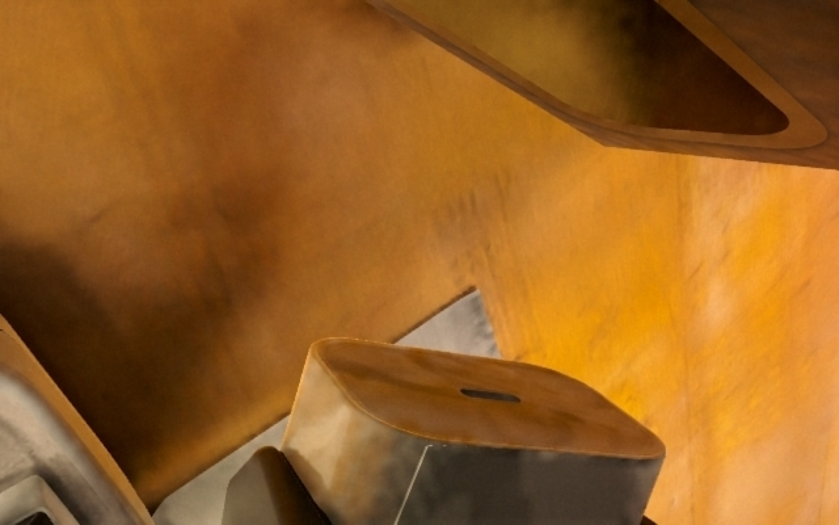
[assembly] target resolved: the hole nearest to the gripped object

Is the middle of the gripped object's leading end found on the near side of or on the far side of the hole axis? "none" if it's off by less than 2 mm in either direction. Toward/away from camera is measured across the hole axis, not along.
far side
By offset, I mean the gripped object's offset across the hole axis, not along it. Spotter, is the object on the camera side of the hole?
No
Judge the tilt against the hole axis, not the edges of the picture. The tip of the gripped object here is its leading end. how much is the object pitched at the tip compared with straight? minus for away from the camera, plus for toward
+14°
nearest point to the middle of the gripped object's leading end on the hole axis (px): (490, 401)
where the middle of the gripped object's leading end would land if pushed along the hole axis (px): (588, 79)
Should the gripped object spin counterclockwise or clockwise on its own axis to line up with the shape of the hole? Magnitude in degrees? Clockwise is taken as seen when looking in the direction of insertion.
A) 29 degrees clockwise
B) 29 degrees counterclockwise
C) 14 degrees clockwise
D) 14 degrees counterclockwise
C
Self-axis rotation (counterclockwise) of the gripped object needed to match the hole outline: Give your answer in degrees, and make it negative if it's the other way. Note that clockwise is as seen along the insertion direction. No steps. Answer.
-14
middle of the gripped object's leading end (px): (491, 395)
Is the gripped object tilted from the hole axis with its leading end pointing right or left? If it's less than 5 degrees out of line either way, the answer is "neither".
neither
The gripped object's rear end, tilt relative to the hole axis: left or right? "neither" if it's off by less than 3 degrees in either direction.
neither
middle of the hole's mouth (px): (595, 59)
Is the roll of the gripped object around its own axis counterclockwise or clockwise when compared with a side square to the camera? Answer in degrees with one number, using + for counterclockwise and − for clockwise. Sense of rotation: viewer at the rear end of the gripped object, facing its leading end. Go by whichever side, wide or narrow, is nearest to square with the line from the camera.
-36
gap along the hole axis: 39.3 mm
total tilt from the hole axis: 14 degrees
